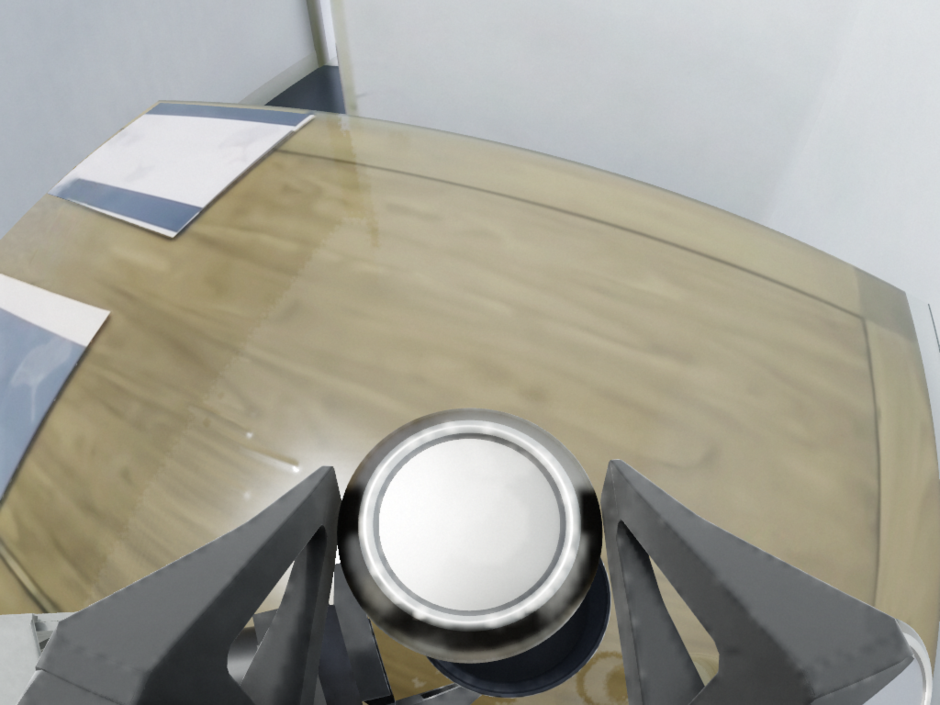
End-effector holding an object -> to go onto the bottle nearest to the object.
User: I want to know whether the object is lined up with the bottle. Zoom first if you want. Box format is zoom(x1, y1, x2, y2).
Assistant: zoom(130, 205, 630, 705)
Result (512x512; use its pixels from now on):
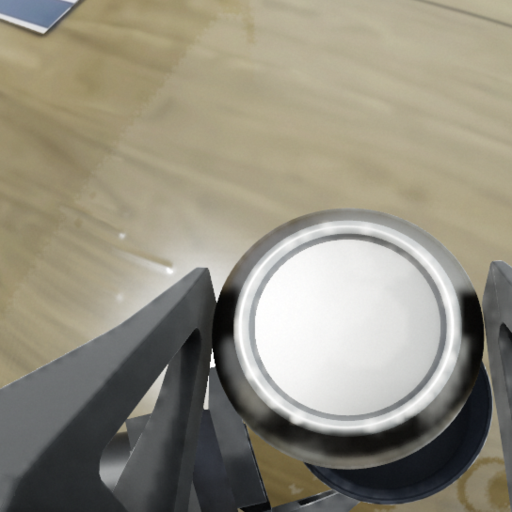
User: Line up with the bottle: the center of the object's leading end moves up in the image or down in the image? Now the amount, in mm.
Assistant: 13.9 mm down
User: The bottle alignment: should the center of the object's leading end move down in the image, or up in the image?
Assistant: down
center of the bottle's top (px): (390, 403)
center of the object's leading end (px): (348, 336)
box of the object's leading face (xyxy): [216, 218, 480, 467]
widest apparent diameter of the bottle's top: 208 px
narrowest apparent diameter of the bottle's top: 197 px
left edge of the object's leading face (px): (216, 332)
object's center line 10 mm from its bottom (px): (347, 325)
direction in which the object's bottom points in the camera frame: [0.01, 0.57, 0.82]
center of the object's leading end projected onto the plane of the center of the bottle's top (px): (347, 356)
